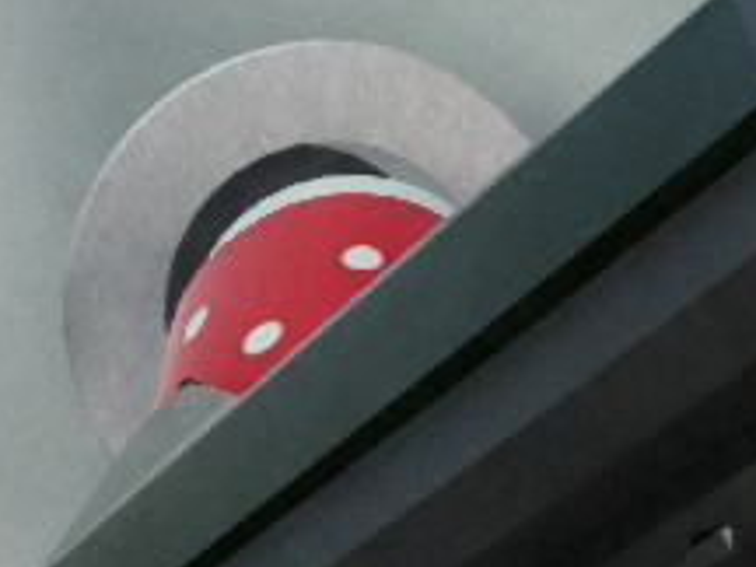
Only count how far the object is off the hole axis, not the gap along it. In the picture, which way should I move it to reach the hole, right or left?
left
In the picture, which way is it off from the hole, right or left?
right
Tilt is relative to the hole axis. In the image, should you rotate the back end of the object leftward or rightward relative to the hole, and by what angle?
Rightward, 9°
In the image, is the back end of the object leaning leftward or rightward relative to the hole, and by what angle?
Leftward, 9°
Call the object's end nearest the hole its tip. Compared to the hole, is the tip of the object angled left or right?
Right.
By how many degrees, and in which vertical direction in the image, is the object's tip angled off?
25° up
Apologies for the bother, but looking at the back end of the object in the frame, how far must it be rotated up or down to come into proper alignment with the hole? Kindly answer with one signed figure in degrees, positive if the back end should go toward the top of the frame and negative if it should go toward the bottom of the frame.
+25°
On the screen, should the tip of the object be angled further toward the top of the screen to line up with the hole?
No
